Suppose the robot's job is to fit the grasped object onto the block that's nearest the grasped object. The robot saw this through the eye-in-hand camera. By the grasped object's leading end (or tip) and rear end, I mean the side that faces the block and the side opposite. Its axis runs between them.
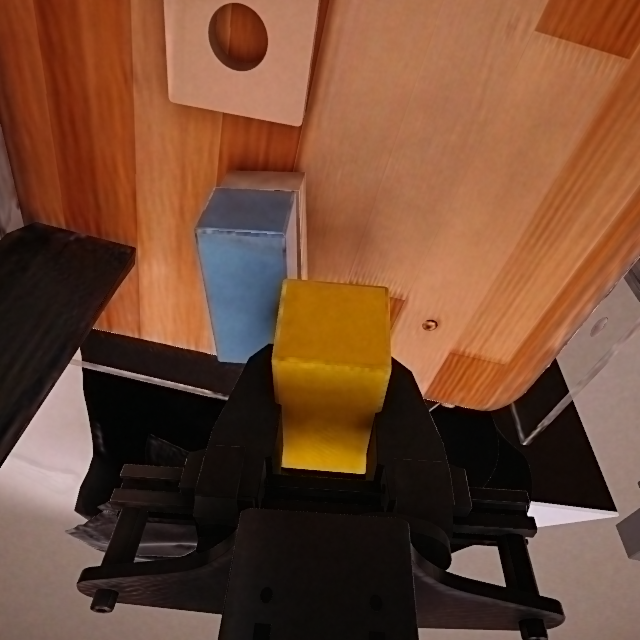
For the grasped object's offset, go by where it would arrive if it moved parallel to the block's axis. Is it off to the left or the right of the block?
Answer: right
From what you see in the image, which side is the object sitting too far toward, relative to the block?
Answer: The right
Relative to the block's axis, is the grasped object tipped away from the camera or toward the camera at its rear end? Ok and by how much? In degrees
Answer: Away, 6°
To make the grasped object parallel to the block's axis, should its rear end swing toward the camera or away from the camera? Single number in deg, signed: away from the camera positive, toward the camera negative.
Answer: -6
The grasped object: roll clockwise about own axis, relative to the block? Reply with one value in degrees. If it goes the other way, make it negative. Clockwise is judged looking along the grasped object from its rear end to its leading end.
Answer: 1
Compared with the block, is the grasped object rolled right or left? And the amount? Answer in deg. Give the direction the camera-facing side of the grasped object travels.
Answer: Right, 1°
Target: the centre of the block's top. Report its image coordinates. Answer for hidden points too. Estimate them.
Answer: (247, 306)
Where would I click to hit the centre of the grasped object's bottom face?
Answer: (331, 347)
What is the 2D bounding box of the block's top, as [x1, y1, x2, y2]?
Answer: [191, 228, 290, 368]
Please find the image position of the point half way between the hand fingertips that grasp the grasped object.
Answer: (329, 375)
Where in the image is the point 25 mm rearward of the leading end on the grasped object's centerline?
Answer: (326, 416)
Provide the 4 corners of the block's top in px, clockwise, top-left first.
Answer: (191, 228), (286, 233), (290, 368), (216, 363)
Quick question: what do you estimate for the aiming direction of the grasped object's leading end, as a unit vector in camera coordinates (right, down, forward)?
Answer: [0.07, -0.75, 0.66]
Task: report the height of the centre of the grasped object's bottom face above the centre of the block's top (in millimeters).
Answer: 16.3 mm
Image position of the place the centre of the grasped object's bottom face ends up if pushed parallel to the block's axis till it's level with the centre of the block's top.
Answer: (333, 313)
